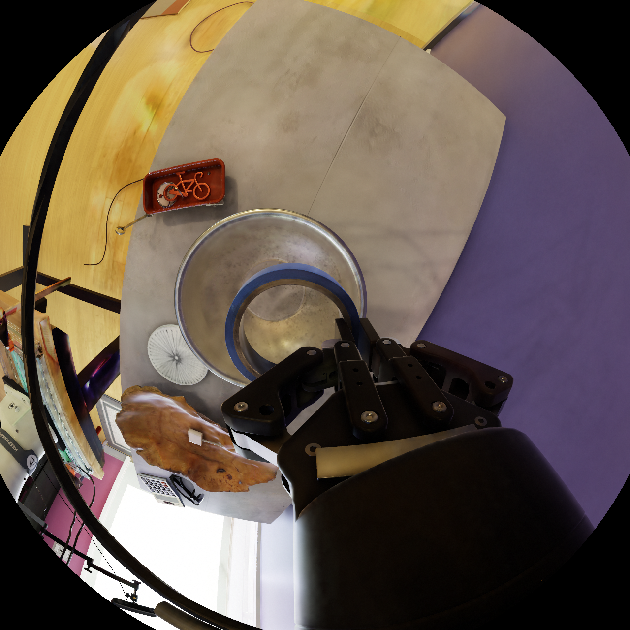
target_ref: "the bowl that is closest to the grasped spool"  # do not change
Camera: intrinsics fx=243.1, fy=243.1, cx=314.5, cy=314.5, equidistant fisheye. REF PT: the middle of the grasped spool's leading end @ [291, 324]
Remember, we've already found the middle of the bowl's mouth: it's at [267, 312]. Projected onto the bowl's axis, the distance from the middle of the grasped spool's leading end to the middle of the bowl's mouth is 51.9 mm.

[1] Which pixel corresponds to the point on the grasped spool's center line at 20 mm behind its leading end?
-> [292, 336]
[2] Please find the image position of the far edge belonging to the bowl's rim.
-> [262, 388]
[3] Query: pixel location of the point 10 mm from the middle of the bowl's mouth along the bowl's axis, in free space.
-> [266, 316]
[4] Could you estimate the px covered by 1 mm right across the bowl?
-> 1.0
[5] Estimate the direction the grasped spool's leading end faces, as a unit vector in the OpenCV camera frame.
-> [-0.10, -0.37, 0.93]
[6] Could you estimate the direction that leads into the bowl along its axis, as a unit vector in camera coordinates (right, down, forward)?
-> [-0.10, -0.38, 0.92]
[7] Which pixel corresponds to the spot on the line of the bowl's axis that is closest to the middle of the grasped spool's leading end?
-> [262, 337]
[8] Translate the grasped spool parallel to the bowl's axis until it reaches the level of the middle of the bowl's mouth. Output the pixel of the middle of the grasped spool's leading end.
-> [291, 302]
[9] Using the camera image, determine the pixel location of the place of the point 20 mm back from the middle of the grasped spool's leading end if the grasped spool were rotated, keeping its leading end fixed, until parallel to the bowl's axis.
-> [292, 337]
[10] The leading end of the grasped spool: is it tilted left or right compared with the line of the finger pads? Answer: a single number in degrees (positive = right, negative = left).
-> -3
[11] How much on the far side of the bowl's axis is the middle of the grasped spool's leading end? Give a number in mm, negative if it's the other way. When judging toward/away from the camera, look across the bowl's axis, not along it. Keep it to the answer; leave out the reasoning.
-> -13.1
